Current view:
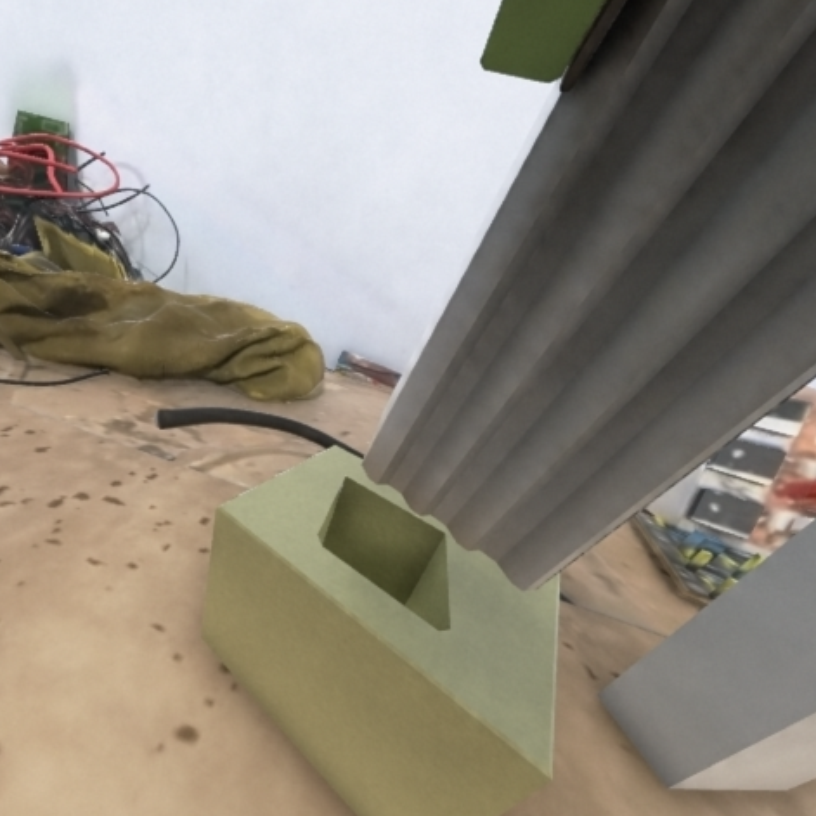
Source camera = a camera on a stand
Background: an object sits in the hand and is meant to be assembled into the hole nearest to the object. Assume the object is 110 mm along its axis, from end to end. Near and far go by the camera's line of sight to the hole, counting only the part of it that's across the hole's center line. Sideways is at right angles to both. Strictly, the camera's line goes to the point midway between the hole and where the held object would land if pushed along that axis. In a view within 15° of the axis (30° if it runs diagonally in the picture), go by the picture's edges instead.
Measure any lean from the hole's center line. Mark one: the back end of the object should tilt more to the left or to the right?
left
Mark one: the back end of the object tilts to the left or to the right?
right
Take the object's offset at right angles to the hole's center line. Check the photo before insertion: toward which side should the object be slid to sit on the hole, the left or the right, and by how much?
The left, 4.5 mm
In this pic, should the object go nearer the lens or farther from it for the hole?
Farther
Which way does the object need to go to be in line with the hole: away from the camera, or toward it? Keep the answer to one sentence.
It needs to go away from the camera.
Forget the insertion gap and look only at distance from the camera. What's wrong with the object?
Too close to the camera.
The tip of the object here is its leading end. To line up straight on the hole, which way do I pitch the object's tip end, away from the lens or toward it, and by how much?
Toward the lens, 3.6°
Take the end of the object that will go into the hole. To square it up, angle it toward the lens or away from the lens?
Toward the lens
